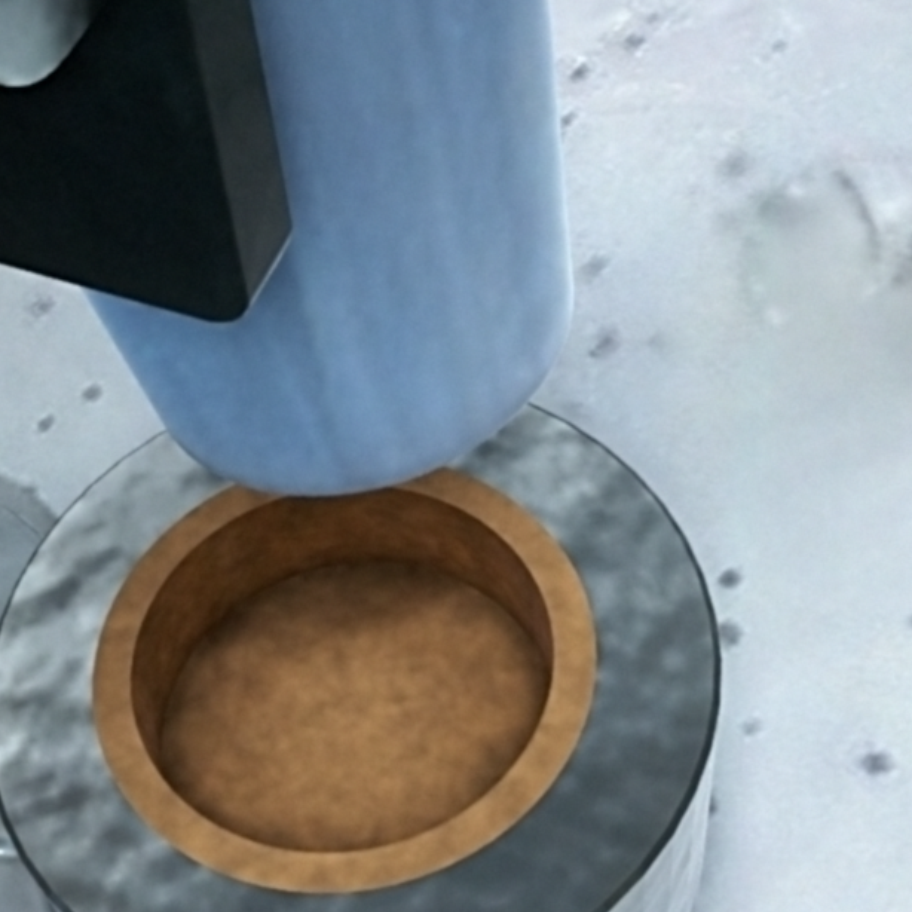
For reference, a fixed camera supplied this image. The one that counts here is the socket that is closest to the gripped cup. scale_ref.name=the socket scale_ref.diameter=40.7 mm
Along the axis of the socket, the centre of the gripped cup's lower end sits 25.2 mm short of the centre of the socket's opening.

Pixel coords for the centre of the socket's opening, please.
(338, 657)
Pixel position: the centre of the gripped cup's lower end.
(358, 335)
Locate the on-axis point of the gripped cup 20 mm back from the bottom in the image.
(300, 159)
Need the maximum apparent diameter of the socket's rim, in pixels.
426
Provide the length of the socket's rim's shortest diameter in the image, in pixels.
361
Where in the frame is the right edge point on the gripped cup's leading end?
(569, 270)
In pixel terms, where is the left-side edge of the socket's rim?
(131, 701)
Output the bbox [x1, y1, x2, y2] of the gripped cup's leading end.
[157, 186, 575, 502]
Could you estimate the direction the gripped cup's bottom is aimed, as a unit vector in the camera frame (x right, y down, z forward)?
[0.29, 0.57, 0.77]
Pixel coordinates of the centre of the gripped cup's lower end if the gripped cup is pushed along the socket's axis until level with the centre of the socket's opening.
(388, 501)
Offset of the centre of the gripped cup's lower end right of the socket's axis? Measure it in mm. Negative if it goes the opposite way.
8.0
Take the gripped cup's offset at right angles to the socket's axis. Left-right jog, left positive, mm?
8.0 mm
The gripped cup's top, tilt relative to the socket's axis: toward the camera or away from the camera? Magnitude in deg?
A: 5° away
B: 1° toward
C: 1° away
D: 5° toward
A
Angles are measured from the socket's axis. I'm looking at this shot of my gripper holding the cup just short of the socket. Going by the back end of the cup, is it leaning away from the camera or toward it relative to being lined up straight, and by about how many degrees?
Away from the camera, 5°
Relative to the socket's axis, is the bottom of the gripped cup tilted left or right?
Right
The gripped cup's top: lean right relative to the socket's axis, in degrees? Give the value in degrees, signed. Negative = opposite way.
-6
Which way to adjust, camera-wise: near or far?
Near.
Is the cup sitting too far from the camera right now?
Yes
